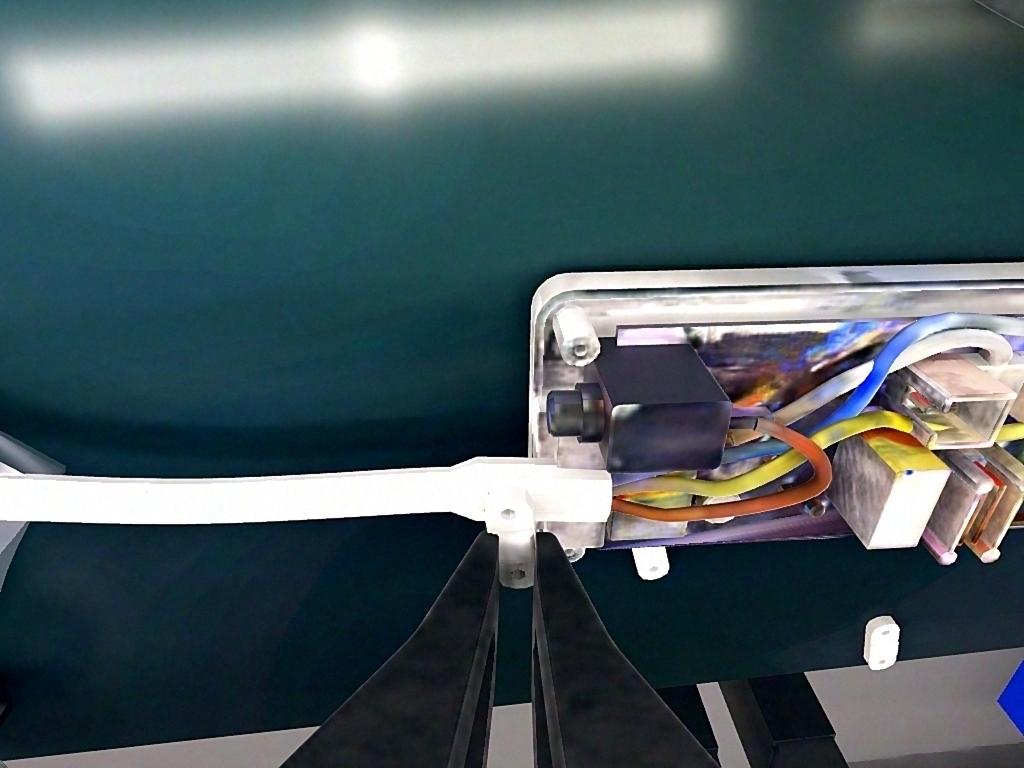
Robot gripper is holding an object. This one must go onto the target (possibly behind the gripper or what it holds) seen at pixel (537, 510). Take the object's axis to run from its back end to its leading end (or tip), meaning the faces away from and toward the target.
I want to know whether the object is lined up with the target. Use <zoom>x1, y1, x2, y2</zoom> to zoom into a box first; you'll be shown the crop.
<zoom>350, 360, 660, 670</zoom>
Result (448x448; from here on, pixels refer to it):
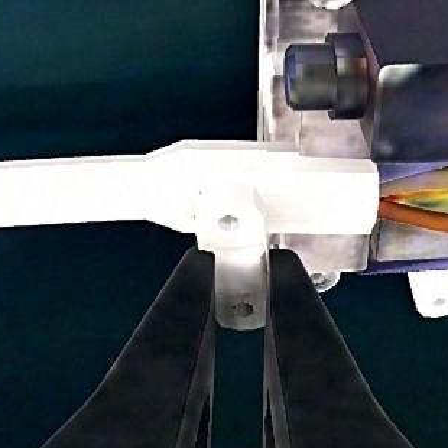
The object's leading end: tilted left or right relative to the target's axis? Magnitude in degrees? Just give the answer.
Right, 6°
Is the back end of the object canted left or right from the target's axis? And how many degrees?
Left, 6°
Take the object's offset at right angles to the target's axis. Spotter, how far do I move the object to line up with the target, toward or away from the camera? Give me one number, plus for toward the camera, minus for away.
-2.4 mm
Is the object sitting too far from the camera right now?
No
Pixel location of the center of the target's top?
[271, 217]
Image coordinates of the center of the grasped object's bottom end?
[237, 249]
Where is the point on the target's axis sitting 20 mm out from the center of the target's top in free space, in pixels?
[290, 345]
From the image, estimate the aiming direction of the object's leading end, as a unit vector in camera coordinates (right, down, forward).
[0.04, -0.52, 0.85]
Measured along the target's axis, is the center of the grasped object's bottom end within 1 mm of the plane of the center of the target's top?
No
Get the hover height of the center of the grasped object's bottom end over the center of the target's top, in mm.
7.2 mm
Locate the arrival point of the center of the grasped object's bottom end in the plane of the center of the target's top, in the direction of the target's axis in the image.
[233, 208]
